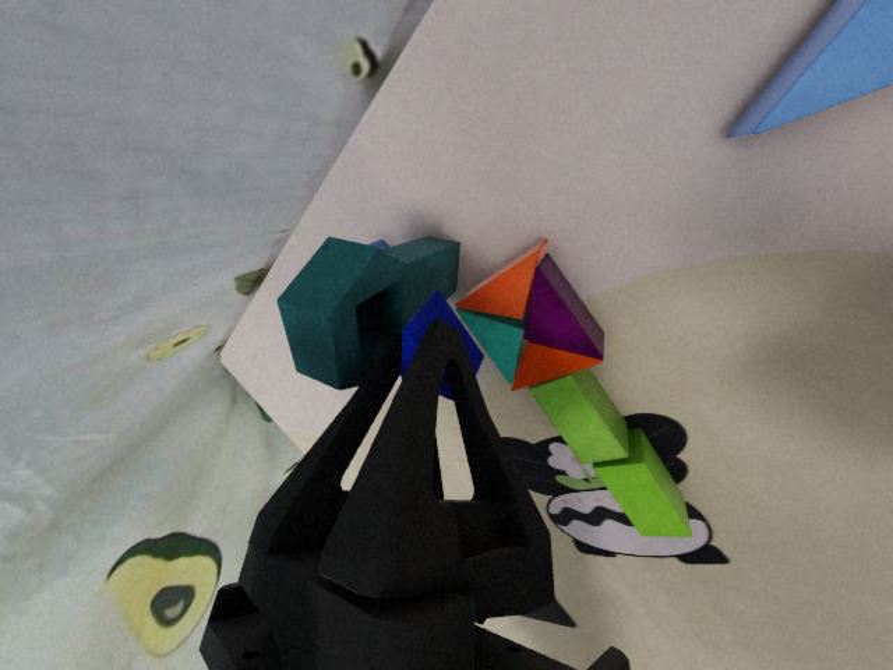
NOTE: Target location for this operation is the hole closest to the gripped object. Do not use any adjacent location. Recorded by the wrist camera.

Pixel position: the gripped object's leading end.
[418, 333]
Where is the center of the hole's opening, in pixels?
[382, 322]
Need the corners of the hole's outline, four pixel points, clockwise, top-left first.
[354, 305], [401, 278], [402, 335], [362, 369]
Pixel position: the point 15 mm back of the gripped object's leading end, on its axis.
[452, 347]
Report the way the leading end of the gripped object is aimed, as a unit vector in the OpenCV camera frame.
[-0.91, -0.35, 0.21]
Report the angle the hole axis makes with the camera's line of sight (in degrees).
58.1
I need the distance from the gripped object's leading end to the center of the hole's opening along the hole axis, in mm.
16
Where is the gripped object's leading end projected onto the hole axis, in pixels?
[415, 333]
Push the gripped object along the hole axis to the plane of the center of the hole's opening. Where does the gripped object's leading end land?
[385, 323]
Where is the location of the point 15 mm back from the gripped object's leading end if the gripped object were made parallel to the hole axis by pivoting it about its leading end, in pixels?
[452, 344]
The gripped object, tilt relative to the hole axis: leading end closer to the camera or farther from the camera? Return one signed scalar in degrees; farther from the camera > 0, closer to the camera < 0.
-7.6
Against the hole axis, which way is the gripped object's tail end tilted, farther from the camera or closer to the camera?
Farther
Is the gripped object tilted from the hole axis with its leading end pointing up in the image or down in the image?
Up
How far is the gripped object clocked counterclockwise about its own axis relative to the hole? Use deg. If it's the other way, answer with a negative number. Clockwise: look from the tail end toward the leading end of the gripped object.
8.0
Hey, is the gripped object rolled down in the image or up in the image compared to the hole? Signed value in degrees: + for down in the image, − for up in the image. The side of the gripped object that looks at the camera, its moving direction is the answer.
8.0
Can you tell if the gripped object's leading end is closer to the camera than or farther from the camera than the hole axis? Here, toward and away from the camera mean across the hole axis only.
Farther
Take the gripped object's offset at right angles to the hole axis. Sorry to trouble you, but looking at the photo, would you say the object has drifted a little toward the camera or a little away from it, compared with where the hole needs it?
away
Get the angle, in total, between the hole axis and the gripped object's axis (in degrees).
8.5
